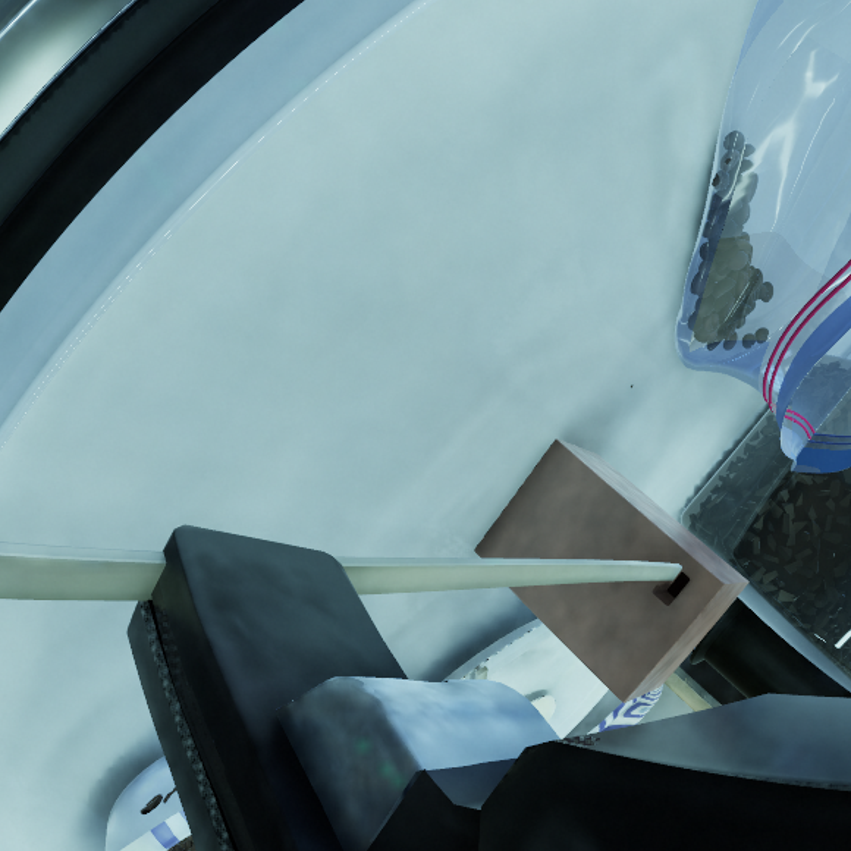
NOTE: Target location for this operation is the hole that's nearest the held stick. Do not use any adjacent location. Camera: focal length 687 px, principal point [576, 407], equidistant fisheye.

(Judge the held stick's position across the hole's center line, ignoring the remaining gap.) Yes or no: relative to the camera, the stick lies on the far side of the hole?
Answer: No
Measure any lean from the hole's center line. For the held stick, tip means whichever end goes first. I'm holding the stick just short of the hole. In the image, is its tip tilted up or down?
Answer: Up
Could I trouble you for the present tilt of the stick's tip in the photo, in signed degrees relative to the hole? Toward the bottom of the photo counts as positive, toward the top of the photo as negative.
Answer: -2°
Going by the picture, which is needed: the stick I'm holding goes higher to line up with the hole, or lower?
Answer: lower
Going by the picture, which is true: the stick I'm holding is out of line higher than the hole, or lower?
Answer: higher
